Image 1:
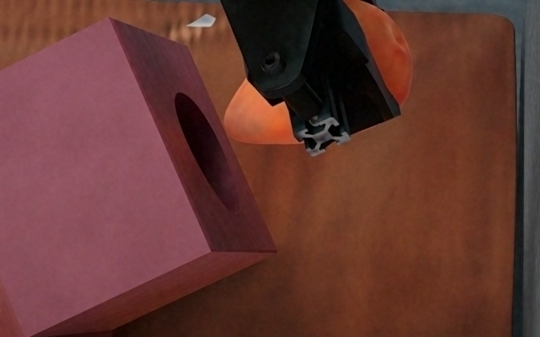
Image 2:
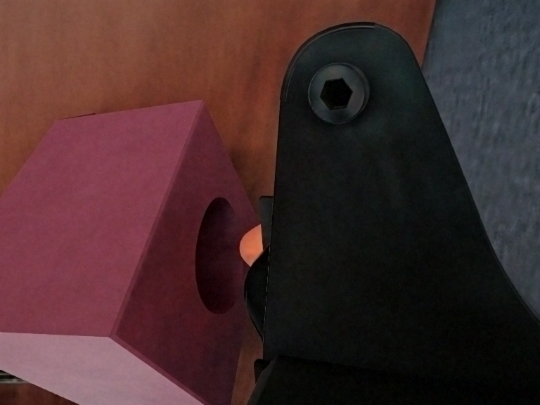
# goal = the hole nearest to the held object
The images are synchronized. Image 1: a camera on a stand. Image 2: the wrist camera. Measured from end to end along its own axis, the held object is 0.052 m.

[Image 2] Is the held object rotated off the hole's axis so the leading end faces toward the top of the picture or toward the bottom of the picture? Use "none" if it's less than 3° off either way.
up
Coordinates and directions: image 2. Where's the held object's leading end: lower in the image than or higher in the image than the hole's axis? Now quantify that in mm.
higher, 2.9 mm
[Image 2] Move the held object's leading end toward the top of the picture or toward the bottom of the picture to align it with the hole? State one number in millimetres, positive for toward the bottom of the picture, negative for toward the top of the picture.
2.9
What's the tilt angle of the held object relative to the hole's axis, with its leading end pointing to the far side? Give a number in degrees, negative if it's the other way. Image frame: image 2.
5
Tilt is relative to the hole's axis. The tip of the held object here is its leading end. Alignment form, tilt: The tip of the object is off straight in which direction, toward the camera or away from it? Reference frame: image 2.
The tip is off straight by 5° away from the camera.
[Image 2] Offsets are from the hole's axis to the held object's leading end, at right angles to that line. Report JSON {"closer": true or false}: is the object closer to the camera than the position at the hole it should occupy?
{"closer": true}
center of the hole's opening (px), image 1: (207, 151)
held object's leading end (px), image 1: (227, 130)
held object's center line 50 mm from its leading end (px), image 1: (390, 42)
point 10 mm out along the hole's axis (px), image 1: (241, 135)
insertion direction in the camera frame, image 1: [-0.89, 0.42, 0.19]
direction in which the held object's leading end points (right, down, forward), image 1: [-0.84, 0.44, 0.31]
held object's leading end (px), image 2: (241, 246)
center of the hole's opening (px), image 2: (222, 256)
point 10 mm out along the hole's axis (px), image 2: (253, 256)
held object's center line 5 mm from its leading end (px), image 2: (257, 247)
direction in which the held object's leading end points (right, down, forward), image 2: [-0.93, -0.03, 0.38]
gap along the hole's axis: 6.8 mm
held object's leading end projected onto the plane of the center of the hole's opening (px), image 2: (220, 247)
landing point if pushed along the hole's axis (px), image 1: (204, 141)
